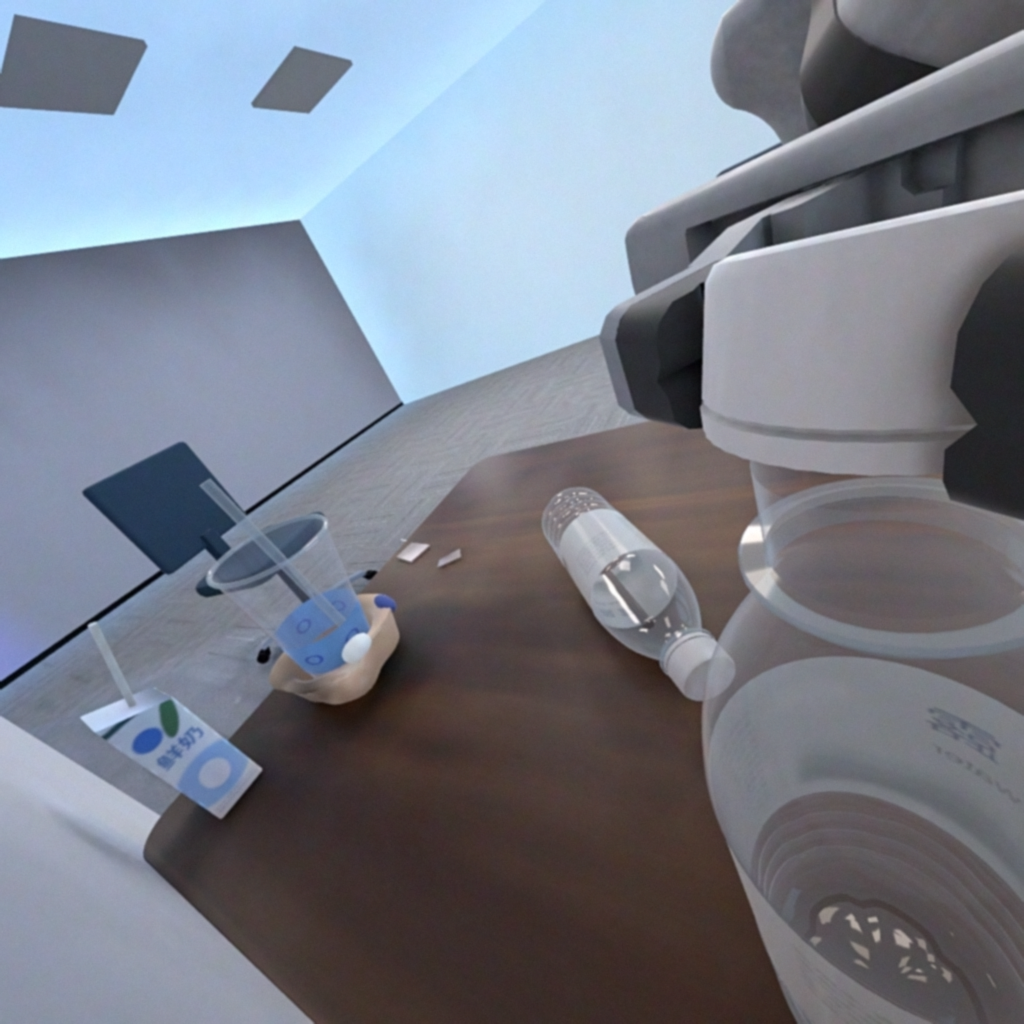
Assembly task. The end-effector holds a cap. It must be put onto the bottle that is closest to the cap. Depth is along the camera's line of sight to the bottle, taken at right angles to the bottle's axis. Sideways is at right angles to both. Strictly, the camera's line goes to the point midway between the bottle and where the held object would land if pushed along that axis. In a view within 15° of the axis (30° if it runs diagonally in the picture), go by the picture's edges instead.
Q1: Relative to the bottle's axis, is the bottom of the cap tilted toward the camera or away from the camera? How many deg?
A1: Toward, 9 degrees

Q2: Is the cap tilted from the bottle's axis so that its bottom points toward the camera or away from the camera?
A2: Toward

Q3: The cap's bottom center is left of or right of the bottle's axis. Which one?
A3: Left

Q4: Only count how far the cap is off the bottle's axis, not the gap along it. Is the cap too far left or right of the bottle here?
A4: left

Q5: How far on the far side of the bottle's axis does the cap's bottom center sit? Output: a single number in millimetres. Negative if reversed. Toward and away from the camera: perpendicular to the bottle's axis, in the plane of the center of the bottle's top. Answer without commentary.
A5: -2.0

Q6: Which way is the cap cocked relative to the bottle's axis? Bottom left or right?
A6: Left

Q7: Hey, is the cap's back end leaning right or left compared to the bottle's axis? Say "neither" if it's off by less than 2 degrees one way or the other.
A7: Right
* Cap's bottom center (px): [857, 419]
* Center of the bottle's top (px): [880, 542]
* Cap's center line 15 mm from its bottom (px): [882, 264]
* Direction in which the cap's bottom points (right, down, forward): [0.19, 0.88, 0.43]
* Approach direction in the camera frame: [0.40, 0.80, 0.44]
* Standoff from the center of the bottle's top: 19.1 mm
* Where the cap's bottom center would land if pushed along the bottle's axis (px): [862, 551]
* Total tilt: 13 degrees
